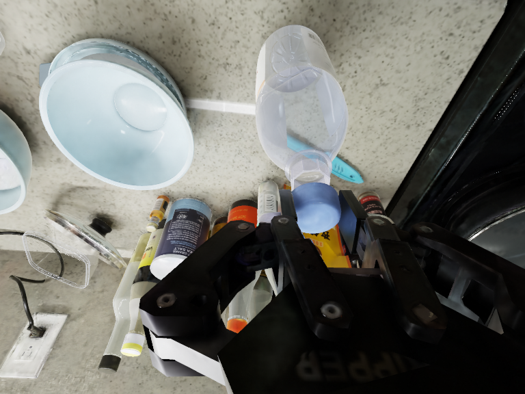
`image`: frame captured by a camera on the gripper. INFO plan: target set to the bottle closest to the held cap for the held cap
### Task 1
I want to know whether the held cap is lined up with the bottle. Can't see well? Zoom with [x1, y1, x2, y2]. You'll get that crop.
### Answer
[270, 170, 370, 270]
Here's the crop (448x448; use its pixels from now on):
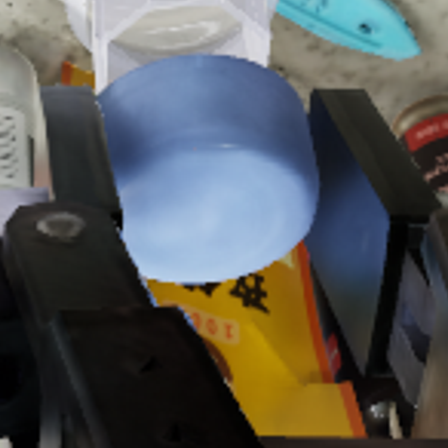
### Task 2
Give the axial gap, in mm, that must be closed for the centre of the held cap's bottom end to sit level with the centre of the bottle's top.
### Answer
12.7 mm
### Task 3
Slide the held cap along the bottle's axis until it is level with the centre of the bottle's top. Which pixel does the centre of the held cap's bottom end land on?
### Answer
(180, 74)
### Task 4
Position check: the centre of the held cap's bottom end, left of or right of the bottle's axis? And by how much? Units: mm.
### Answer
0.4 mm left
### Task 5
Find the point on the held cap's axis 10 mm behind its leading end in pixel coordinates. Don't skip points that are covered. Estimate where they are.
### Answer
(198, 189)
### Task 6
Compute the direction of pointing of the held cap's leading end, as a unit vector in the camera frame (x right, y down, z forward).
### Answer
[0.01, -0.72, 0.70]
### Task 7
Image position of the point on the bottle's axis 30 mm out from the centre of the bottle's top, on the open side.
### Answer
(206, 218)
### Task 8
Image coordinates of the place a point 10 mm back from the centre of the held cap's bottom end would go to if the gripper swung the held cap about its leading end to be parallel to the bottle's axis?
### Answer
(198, 187)
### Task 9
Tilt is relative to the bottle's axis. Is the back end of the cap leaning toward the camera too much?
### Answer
No
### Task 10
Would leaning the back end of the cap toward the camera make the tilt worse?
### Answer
No
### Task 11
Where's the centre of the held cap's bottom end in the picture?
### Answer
(190, 135)
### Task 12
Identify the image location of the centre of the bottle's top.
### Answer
(181, 64)
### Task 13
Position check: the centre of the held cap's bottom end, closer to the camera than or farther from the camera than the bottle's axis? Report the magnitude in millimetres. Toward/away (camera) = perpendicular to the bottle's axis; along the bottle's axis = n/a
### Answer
2.0 mm farther
